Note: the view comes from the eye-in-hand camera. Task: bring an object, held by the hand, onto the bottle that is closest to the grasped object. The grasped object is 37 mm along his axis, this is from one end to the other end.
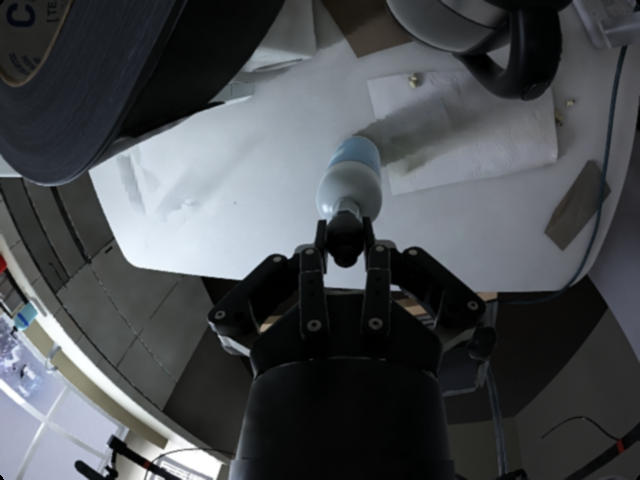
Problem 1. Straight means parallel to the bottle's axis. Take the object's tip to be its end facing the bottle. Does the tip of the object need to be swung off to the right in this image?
Yes.

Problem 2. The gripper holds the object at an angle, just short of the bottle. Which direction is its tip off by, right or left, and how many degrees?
Left, 6 degrees

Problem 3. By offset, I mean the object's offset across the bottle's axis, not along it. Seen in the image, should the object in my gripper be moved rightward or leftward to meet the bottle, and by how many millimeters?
Leftward, 1.3 mm

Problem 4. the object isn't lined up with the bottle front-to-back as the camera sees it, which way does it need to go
back, away from the camera

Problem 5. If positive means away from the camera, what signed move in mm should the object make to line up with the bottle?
+4.9 mm
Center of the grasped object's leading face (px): [345, 229]
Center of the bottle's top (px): [345, 220]
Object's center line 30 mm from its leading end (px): [345, 254]
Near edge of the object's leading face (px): [348, 213]
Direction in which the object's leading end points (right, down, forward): [0.06, -0.56, 0.83]
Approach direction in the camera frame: [0.17, -0.55, 0.82]
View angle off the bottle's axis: 30°
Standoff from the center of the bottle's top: 2.31 cm
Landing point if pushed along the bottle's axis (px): [347, 215]
